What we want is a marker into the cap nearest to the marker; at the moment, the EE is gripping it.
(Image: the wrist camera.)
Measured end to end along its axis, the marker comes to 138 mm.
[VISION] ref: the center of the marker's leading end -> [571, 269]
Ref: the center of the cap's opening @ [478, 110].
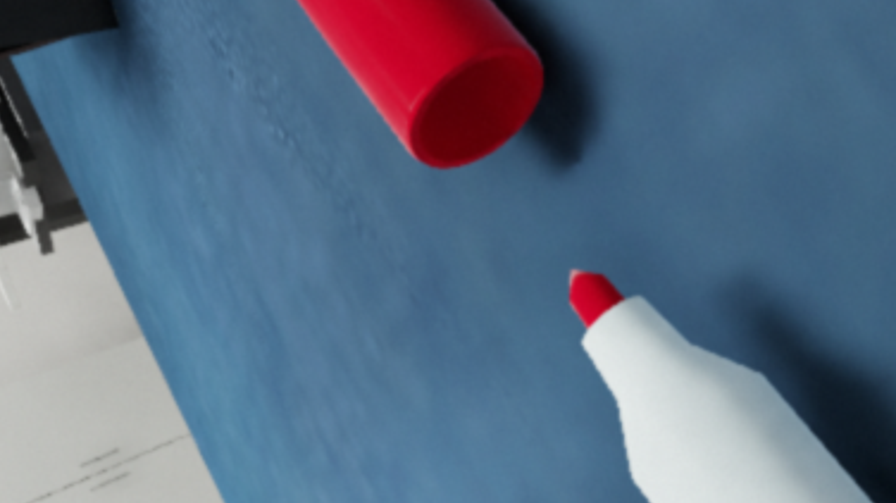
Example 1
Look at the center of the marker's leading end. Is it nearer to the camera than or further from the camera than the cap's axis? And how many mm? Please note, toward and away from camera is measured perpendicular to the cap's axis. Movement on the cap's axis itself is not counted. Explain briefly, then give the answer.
Leading end at [571, 269], cap at [478, 110]
Gap along the axis ≈ 22.5 mm
Pushed straight in, it lands at [443, 107]
Its miss has a component of 24.6 px nearer to the camera
Scale that way ≈ 5.73 px/mm
Offset = 24.6 / 5.73 = 4.3 mm
So: 4.3 mm nearer
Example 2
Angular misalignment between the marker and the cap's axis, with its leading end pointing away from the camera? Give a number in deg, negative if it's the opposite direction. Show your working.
If it were straight, the marker would be seen about 68° from end-on
It's seen about 67° from end-on
Its rear end leans 68 - 67 = 1° nearer to the camera, so its leading end points further from the camera
So: 1
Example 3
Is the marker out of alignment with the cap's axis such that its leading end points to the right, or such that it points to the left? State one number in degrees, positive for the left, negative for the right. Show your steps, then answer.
Leading end at [571, 269]
20 mm back along its center line: [709, 441]
If it were straight, that would be at [707, 443]
The difference has a component of 2.4 px to the right
At about 11.92 px/mm, that's 2.4 / 11.92 = 0.2 mm
Its rear end leans asin(0.2 / 20) = 1° that way, so its leading end points to the left
So: 1
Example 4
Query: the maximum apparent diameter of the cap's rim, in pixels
136
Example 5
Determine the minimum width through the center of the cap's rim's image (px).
79
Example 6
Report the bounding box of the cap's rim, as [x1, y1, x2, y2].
[418, 55, 535, 161]
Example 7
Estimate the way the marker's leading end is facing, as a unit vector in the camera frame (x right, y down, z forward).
[-0.59, -0.73, 0.35]
